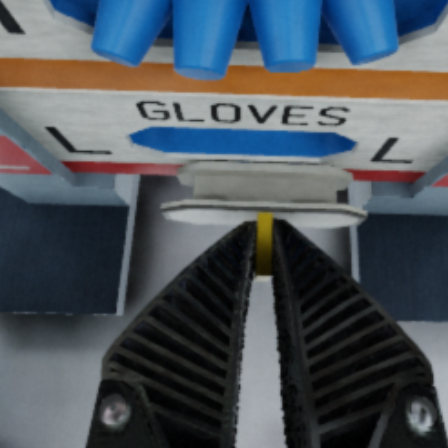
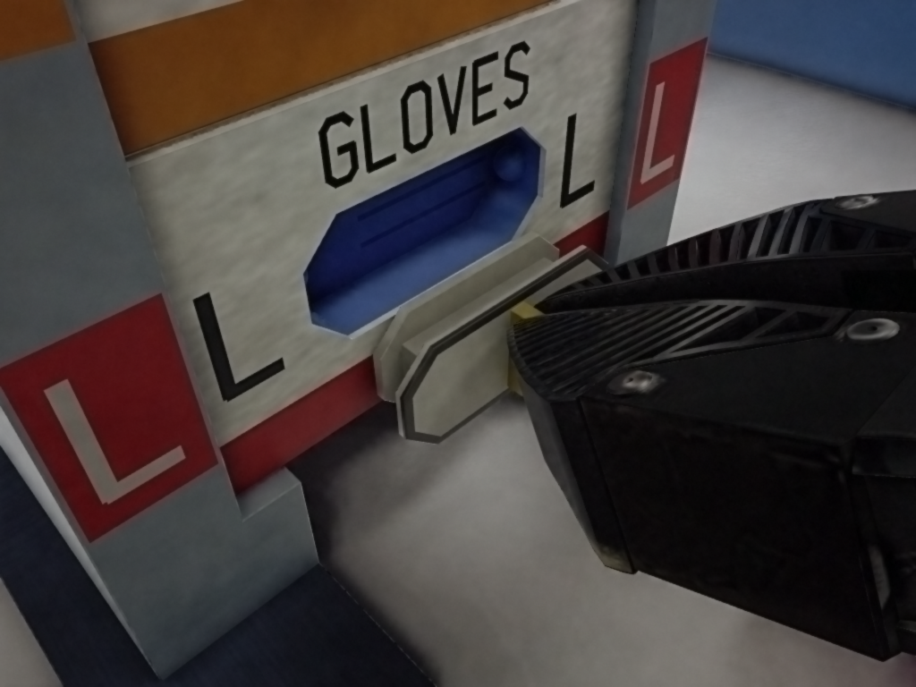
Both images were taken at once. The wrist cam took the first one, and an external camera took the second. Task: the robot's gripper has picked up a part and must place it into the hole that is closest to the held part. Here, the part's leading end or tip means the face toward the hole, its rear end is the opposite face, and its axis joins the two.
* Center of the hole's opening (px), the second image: (438, 231)
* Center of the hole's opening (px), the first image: (242, 145)
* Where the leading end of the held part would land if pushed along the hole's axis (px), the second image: (464, 312)
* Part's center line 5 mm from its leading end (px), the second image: (486, 326)
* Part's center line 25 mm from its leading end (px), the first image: (262, 263)
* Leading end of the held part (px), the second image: (469, 315)
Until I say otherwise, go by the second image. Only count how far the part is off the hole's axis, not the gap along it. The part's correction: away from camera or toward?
Toward the camera.
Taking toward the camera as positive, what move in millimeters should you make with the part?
21 mm
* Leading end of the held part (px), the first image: (264, 174)
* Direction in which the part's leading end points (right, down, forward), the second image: [-0.69, -0.47, 0.55]
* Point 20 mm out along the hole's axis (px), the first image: (239, 225)
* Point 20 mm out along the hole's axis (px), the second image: (519, 277)
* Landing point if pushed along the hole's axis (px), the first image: (264, 170)
